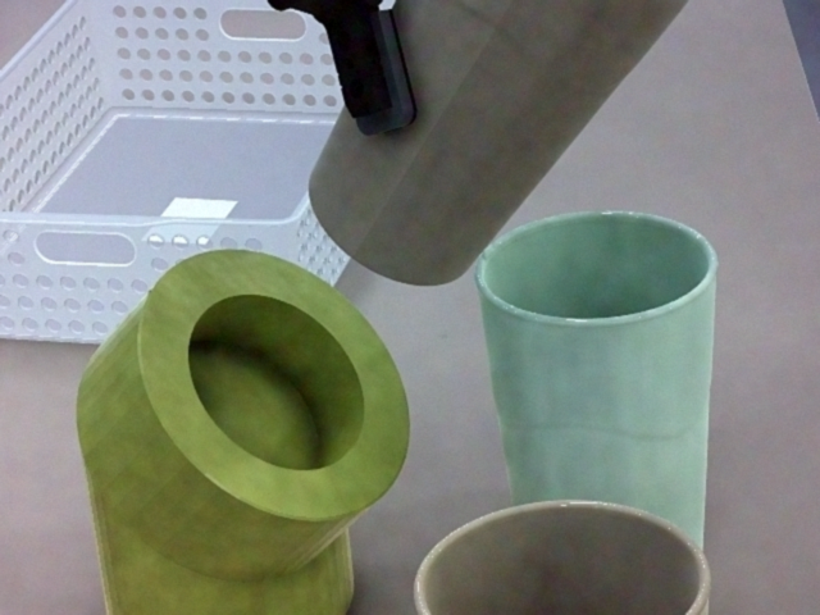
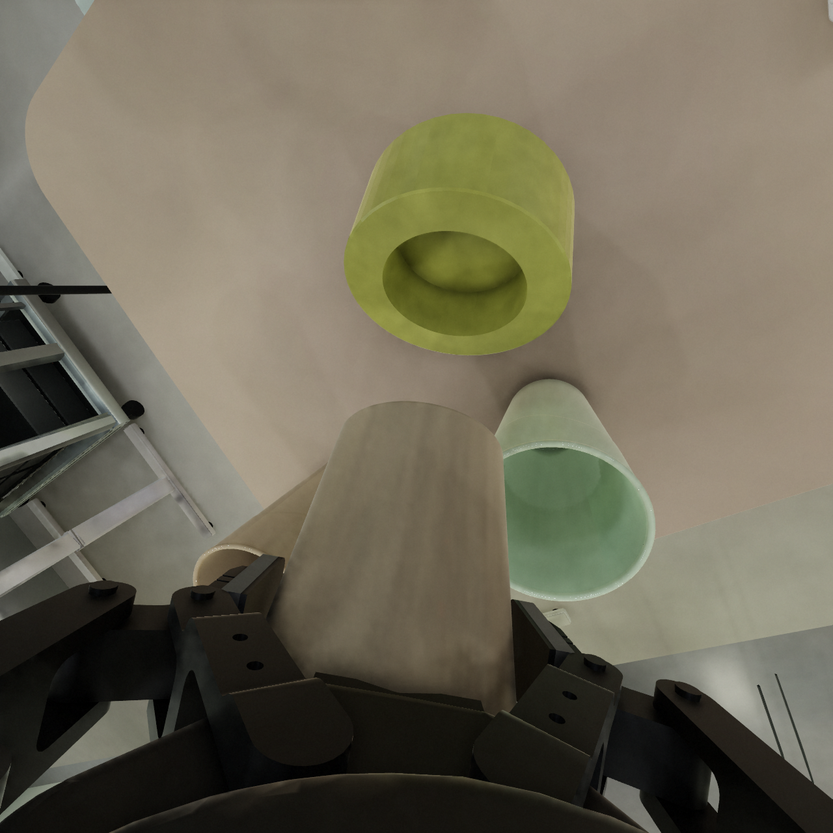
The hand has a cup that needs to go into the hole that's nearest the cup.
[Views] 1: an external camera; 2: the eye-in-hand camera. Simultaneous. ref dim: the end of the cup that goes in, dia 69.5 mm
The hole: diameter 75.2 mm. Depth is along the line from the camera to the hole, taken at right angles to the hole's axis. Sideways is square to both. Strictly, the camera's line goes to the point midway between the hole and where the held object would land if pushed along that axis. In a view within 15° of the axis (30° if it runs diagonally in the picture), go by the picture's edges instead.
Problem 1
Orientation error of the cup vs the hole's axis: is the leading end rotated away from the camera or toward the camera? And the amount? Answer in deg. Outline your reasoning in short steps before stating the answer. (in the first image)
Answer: Leading end at (390, 219)
50 mm back along its center line: (454, 119)
If it were straight, that would be at (467, 140)
The difference has a component of 8.2 px away from the camera
At about 1.9 px/mm, that's 8.2 / 1.9 = 4.3 mm
Its tail end leans asin(4.3 / 50) = 5° that way, so its leading end points toward the camera
=> toward, 5 degrees

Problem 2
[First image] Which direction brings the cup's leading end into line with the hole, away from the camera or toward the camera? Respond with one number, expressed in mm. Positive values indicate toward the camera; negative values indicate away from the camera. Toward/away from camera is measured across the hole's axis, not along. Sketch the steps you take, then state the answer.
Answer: The first image: leading end at (390, 219), hole at (277, 381)
The second image: leading end at (420, 449), hole at (453, 291)
Let g be the gap along the axis, d the offset away from the first image's camera, and s the offset to the right in the first image
s ≈ -12.0 mm
In the first image it looks 67.9 mm out along the axis: 0.69 g + 0.72 d + 0.01 s = 67.9
In the second image it looks 61.8 mm out along the axis: 0.74 g - 0.23 d + 0.63 s = 61.8
Solving: g = 94.8 mm, d = 3.6 mm
=> 3.6
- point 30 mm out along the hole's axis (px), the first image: (317, 340)
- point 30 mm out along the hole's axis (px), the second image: (443, 337)
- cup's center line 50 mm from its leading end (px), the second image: (399, 577)
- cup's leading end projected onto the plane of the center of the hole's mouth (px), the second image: (455, 273)
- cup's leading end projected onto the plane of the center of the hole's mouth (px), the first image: (259, 353)

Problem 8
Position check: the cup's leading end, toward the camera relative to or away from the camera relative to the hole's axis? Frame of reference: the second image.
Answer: toward

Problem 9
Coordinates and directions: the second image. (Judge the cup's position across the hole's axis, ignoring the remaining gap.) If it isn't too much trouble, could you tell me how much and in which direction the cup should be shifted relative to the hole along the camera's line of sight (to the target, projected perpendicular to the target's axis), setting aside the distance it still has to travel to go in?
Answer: 12.6 mm away from the camera
